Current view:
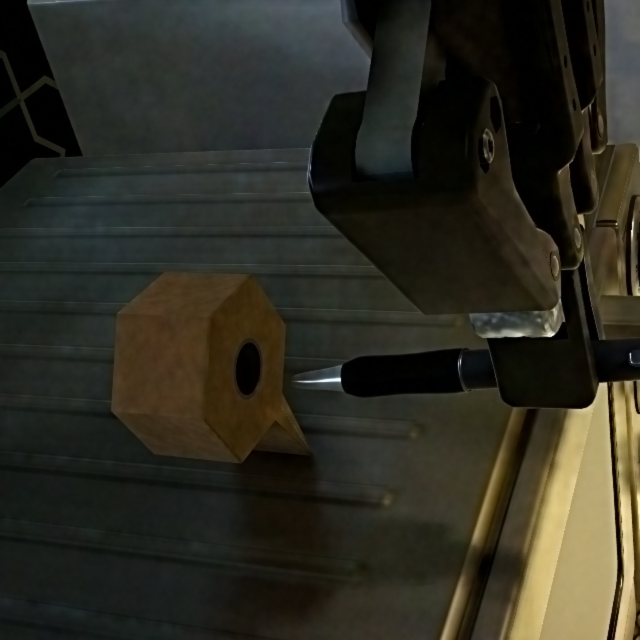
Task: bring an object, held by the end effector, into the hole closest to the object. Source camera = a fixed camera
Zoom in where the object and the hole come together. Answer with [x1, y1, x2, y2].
[200, 270, 510, 580]
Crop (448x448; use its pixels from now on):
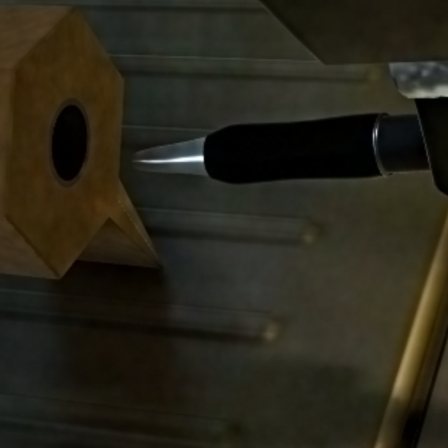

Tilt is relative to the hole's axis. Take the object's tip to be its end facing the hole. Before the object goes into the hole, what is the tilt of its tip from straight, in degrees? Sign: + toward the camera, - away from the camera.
-4°

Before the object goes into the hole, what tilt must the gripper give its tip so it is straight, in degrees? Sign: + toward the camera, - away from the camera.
+4°

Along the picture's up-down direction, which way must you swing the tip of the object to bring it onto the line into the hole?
Upward

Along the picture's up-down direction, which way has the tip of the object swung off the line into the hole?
Downward

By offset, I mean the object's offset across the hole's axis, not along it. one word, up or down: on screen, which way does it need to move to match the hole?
up

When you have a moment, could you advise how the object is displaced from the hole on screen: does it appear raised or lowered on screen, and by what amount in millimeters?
Lowered, 2.5 mm

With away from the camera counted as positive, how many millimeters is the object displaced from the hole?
-3.3 mm

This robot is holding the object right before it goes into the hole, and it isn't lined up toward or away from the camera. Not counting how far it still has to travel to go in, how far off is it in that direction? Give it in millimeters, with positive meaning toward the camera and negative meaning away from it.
+3.3 mm

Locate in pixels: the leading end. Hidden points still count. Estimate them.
(134, 161)

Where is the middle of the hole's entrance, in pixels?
(69, 142)

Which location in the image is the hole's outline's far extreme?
(87, 144)

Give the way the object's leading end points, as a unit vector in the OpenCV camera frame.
[-0.88, 0.08, 0.47]

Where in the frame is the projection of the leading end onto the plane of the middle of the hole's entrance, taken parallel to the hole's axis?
(60, 155)

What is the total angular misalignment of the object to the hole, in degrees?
8
